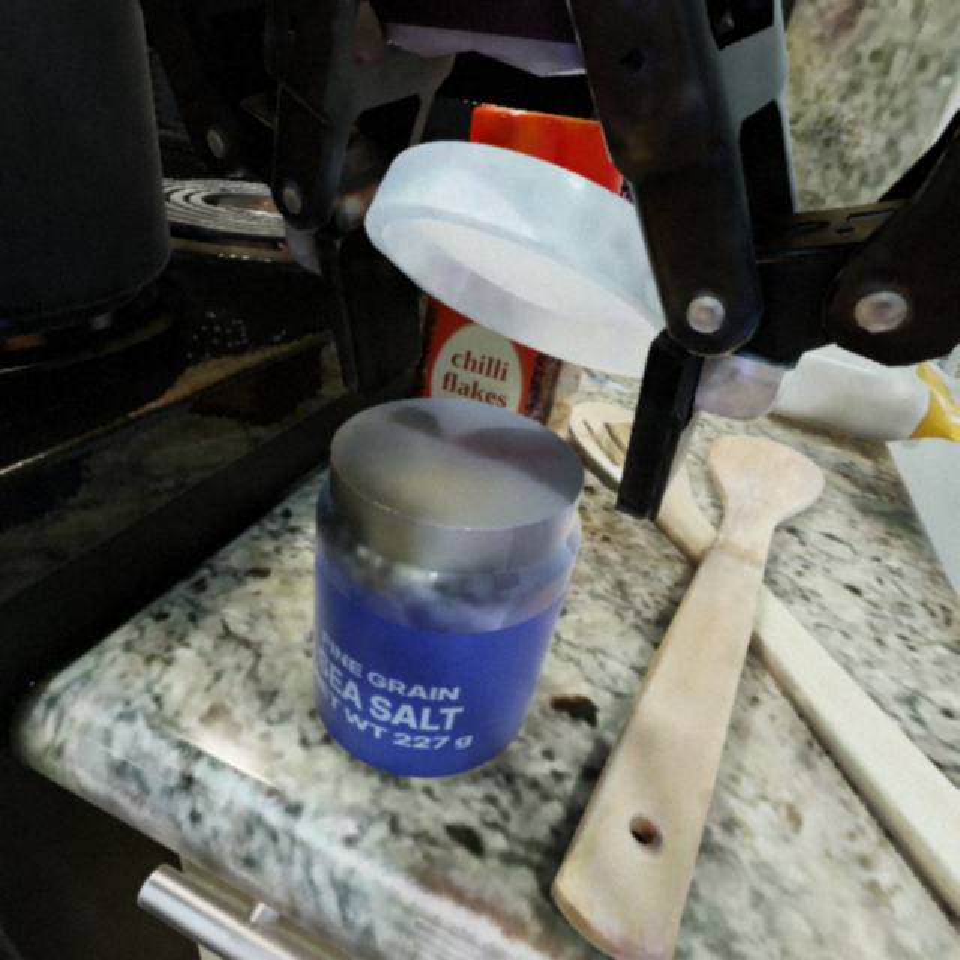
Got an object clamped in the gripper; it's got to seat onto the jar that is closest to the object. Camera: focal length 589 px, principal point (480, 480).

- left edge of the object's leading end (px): (367, 236)
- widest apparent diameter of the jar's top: 257 px
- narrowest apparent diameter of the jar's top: 129 px
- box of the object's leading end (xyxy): [364, 206, 685, 378]
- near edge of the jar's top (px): (444, 526)
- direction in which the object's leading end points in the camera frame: [-0.41, 0.91, 0.03]
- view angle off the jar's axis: 60°
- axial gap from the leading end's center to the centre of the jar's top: 35 mm
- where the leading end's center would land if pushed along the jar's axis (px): (494, 461)
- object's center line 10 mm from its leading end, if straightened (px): (531, 253)

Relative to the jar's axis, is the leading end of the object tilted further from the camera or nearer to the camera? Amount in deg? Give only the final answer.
30° nearer

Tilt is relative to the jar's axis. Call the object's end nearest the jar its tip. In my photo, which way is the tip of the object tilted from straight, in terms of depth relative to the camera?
Toward the camera

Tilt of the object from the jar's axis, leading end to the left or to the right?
left

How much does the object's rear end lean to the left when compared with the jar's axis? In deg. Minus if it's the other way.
-15

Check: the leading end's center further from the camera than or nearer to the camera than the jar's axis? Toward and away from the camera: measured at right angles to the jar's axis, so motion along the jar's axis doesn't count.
nearer

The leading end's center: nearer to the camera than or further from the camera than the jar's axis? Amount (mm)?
2 mm nearer
